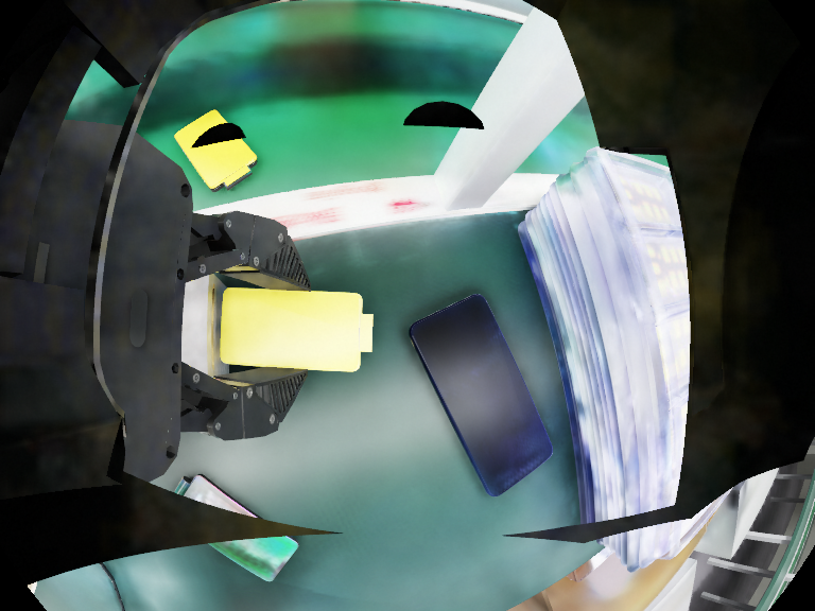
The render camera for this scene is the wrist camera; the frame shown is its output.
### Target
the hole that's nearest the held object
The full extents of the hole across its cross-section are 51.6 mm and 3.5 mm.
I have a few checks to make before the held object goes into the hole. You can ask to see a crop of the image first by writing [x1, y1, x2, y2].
[190, 230, 420, 460]
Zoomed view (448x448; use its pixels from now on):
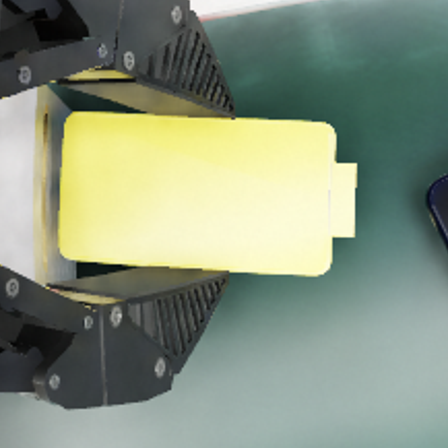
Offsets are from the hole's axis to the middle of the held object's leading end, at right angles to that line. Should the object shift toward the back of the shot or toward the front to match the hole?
Toward the front
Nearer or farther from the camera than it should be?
farther
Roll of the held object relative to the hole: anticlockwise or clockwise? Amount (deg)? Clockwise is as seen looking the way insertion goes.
9° anticlockwise
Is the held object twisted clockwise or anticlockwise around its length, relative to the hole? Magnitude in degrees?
9° anticlockwise
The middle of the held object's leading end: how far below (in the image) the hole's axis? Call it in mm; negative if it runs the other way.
-0.1
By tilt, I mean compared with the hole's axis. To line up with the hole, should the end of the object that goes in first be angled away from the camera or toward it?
toward
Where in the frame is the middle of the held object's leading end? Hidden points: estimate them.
(60, 184)
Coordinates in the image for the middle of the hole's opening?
(43, 185)
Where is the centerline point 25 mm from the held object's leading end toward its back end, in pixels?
(126, 188)
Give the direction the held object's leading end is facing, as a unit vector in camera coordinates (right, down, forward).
[-0.99, -0.05, -0.15]
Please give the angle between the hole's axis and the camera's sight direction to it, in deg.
70
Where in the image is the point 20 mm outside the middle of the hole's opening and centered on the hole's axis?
(97, 183)
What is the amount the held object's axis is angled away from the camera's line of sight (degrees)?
66
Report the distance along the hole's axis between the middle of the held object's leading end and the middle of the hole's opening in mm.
5.0 mm
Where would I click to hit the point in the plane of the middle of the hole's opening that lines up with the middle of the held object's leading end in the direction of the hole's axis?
(47, 185)
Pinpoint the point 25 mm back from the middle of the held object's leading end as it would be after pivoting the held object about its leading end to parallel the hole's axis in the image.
(128, 181)
